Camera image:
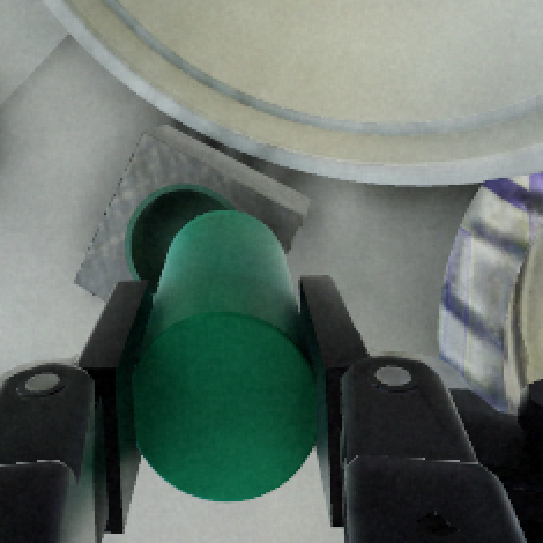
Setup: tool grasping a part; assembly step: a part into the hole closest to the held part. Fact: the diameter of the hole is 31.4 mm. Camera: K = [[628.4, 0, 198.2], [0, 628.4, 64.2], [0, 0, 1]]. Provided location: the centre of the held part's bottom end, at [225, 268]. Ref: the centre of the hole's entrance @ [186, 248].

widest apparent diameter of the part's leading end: 121 px
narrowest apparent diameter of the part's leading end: 117 px
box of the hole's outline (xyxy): [130, 189, 244, 308]
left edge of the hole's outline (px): [130, 245]
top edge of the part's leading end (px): [225, 209]
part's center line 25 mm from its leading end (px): [225, 312]
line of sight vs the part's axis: 20 degrees
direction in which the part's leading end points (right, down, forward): [0.05, -0.03, 1.00]
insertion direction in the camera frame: [0.21, 0.02, 0.98]
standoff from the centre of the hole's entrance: 11.8 mm
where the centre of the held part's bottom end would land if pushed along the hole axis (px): [233, 255]

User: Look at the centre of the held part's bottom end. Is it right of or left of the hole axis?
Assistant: right

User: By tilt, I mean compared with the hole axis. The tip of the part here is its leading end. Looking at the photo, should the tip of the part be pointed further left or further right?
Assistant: It should be pointed further right.

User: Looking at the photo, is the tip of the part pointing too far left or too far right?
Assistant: It's pointing too far left.

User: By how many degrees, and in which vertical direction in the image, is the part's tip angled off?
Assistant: 3° up

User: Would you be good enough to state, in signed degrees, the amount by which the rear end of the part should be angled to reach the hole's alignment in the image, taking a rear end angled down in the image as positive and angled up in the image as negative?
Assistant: -3°

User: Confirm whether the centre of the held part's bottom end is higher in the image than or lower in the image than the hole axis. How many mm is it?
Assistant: lower, 1.0 mm

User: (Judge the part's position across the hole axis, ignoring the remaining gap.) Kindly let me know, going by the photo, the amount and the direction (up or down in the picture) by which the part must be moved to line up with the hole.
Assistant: Up, 1.0 mm
